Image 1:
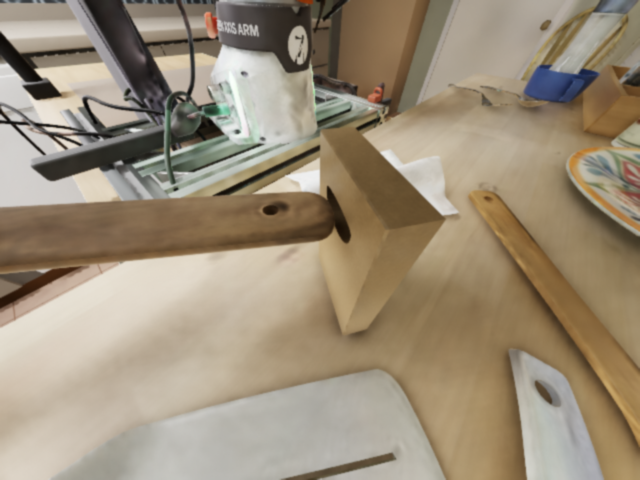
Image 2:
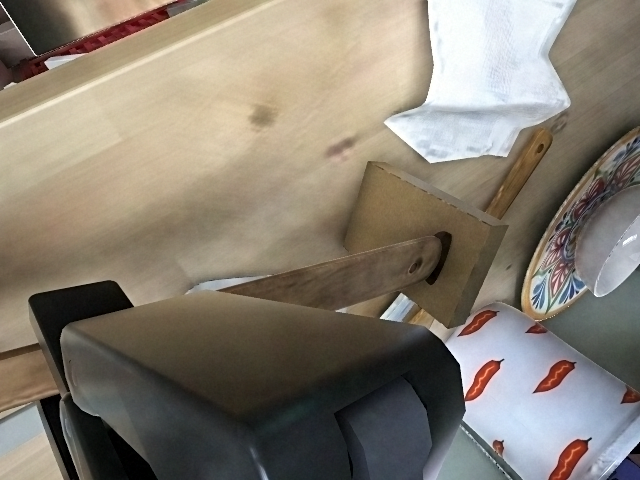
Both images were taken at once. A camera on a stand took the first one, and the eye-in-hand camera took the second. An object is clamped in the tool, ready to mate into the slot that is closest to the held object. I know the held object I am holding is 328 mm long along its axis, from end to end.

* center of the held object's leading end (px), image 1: x=329, y=215
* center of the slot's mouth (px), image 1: x=336, y=215
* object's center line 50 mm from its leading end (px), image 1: x=197, y=226
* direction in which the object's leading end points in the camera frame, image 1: [0.96, -0.11, 0.27]
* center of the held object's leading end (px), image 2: x=431, y=255
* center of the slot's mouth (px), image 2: x=434, y=256
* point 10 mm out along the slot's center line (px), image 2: x=422, y=258
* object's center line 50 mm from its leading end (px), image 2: x=372, y=272
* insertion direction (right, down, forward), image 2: [0.79, -0.06, 0.61]
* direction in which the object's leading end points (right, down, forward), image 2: [0.72, -0.13, 0.68]
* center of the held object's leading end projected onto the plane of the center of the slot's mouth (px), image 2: x=435, y=255
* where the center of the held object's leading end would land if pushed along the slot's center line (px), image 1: x=336, y=214
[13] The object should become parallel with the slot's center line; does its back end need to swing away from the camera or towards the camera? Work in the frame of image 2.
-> away
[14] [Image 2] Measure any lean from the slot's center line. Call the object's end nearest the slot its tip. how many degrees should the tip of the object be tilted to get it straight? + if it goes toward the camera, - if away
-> +5°
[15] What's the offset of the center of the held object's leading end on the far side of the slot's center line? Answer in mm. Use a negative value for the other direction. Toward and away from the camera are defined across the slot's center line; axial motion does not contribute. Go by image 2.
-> -0.4
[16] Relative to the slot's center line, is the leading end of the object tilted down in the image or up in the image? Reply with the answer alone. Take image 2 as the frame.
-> up
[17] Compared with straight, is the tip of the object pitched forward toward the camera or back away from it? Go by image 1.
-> The tip is pitched back away from the camera.
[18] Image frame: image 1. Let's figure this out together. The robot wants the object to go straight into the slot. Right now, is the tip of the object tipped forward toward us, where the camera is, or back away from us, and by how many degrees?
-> Back away from us, 5 degrees.
